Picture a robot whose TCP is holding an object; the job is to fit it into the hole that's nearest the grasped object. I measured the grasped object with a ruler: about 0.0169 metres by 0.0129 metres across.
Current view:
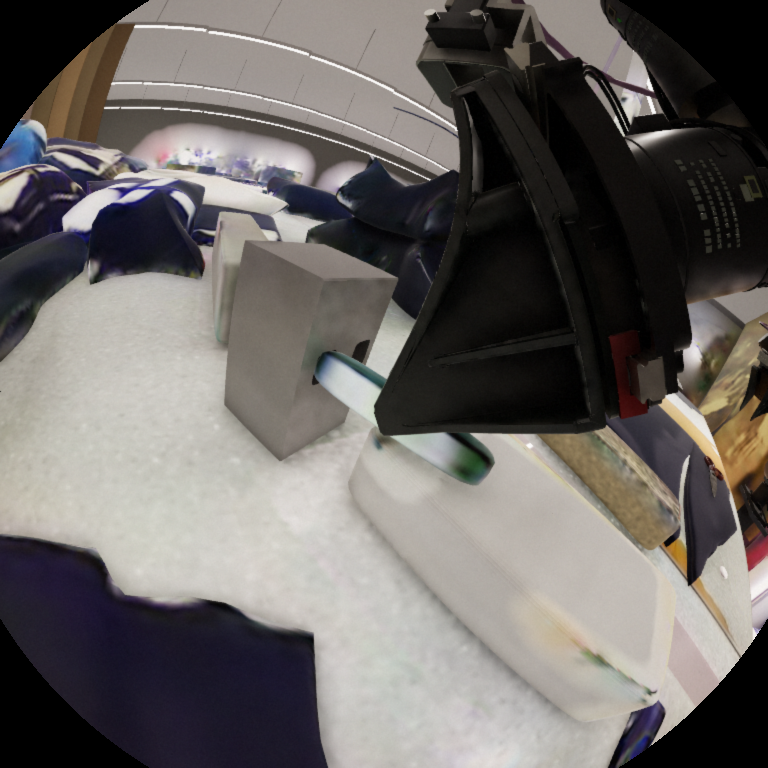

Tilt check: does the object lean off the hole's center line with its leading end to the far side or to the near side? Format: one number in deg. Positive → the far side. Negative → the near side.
-2

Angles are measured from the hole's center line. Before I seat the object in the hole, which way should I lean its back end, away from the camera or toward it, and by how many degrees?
Toward the camera, by 2 degrees.

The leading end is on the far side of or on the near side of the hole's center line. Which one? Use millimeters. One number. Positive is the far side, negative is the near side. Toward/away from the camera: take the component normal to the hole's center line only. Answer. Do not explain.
-8.2

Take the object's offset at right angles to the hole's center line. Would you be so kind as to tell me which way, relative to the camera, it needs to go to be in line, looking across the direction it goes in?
Away from the camera

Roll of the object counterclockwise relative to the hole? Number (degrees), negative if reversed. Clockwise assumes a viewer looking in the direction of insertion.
-16

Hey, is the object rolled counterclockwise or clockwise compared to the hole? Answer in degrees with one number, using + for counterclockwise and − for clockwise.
-16

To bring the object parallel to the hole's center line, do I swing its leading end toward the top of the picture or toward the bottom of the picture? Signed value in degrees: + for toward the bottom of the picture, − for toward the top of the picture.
-1

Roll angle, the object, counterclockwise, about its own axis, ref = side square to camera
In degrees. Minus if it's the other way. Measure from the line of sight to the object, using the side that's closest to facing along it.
19

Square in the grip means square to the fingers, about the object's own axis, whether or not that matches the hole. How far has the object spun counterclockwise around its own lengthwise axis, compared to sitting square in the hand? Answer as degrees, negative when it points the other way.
-11
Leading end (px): (320, 361)
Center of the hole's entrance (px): (324, 367)
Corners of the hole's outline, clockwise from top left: (318, 354), (338, 348), (329, 379), (310, 386)
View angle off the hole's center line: 61 degrees
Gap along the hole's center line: 1.3 mm
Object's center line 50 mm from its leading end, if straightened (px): (413, 425)
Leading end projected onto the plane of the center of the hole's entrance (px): (319, 359)
